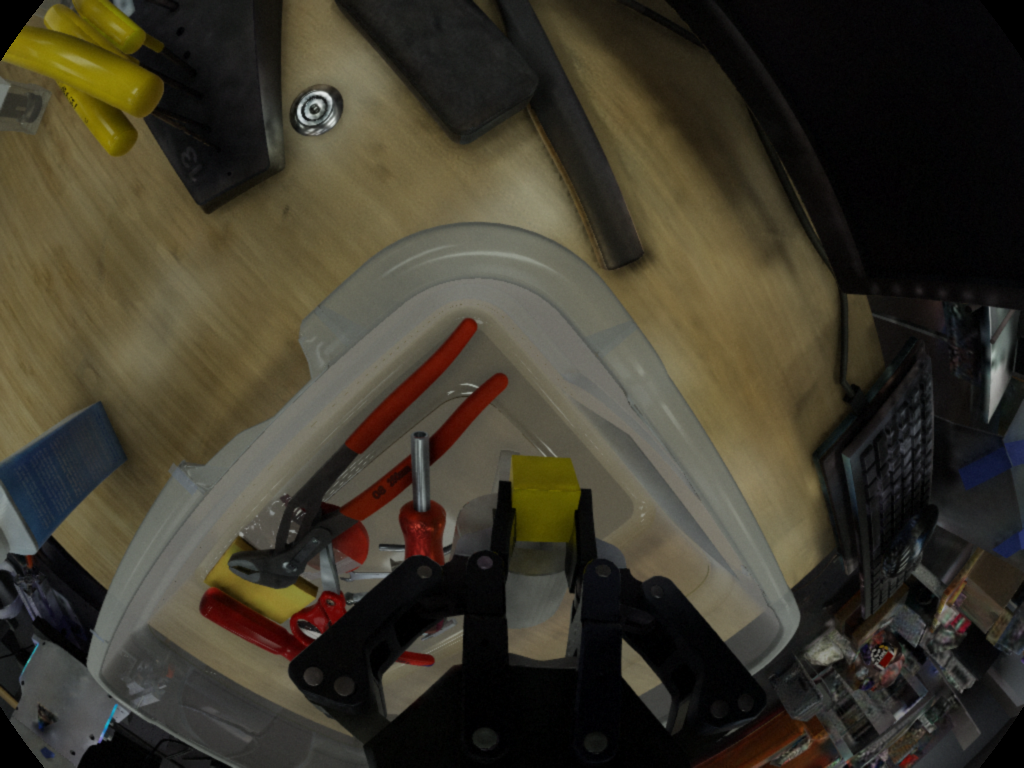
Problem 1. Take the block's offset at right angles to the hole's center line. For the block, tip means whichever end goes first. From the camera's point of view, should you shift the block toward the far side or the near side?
The far side

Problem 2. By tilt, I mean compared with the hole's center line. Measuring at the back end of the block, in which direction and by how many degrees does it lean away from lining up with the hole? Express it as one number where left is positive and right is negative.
+7°

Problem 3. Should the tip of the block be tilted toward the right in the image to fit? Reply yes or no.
no

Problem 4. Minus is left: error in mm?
5.6 mm

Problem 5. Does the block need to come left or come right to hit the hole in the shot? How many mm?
Left, 5.6 mm

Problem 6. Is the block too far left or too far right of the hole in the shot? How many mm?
Right, 5.6 mm

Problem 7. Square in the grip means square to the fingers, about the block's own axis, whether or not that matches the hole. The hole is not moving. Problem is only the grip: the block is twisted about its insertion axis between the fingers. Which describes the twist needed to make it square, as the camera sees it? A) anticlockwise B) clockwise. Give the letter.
B

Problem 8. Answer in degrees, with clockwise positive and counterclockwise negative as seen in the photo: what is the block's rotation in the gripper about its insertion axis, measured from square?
-5°

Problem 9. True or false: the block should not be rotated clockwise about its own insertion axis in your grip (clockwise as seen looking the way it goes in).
False

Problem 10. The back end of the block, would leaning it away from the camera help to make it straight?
Yes

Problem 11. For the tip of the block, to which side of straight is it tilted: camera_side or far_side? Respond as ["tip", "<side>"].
["tip", "far_side"]

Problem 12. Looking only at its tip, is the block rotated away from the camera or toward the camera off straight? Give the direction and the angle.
Away from the camera, 2°
